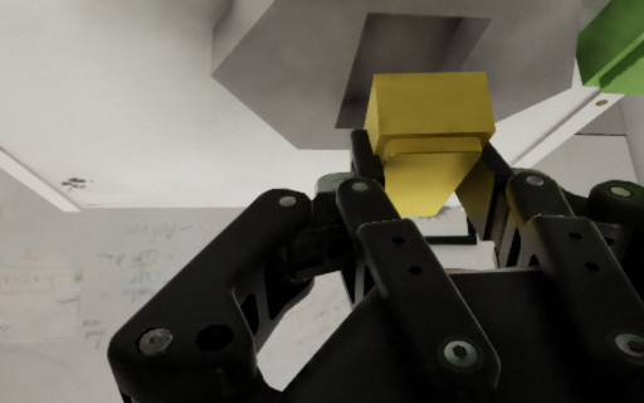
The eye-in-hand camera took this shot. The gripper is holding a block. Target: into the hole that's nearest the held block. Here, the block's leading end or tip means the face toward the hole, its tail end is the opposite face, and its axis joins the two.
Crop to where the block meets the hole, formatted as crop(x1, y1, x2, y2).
crop(260, 0, 600, 340)
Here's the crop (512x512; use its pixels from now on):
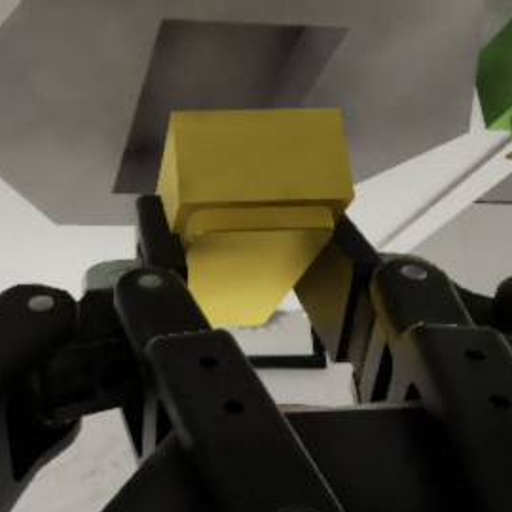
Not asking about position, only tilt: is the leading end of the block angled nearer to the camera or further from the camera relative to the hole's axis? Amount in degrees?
Further, 1°
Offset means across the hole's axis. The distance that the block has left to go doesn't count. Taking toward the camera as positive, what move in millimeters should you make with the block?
5 mm
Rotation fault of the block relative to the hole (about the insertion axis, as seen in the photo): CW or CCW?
CCW
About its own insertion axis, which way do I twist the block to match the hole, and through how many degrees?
Clockwise, through 6 degrees.
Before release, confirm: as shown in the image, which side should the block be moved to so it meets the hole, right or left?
Left
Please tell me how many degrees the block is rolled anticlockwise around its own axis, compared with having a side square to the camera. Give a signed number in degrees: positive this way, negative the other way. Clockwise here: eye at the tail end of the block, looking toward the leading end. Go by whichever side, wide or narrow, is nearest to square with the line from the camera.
-13
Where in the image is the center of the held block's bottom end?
[224, 190]
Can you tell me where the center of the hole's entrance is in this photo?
[209, 126]
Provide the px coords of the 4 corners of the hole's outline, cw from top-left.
[161, 18], [350, 27], [240, 196], [111, 193]
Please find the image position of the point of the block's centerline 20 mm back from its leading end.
[233, 271]
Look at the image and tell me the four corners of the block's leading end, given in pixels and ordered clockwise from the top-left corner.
[171, 110], [340, 106], [261, 245], [145, 249]
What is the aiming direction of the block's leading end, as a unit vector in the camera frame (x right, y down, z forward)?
[-0.03, -0.94, 0.33]
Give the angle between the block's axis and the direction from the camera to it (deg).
62°
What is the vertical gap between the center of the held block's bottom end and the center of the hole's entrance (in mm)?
14 mm
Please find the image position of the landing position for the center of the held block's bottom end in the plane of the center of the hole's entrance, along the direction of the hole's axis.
[219, 137]
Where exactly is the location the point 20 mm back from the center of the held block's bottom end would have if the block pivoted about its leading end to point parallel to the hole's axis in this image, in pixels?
[233, 271]
